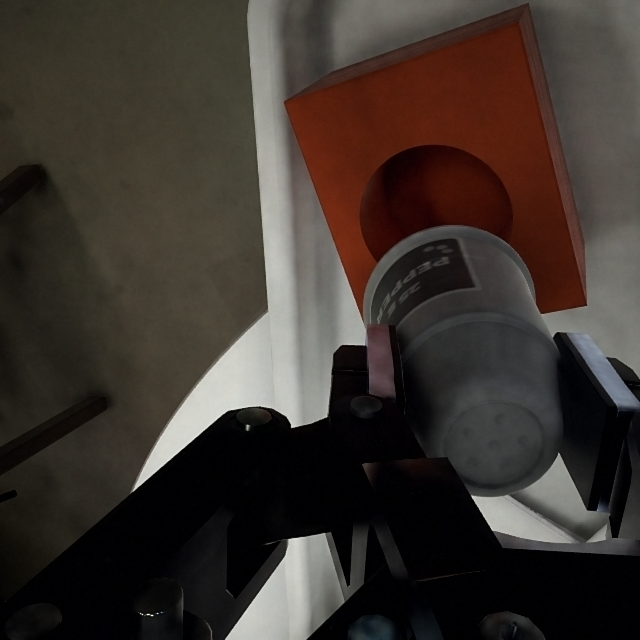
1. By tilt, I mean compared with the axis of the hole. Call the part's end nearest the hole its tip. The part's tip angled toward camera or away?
away
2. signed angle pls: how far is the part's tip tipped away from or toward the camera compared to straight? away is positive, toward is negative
+9°
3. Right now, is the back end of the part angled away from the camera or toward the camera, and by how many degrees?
Toward the camera, 9 degrees
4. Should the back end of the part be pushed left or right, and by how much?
Left, 12°
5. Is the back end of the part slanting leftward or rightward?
It slants rightward.
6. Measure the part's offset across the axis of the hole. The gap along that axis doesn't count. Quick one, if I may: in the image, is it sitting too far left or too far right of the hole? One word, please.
right
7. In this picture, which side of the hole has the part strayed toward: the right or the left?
It has strayed toward the right.
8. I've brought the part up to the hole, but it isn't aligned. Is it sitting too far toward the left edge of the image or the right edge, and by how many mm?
The right edge, 12.6 mm
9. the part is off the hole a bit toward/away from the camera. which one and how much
away, 8.0 mm
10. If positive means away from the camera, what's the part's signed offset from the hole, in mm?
+8.0 mm
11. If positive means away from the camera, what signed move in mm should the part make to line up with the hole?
-8.0 mm
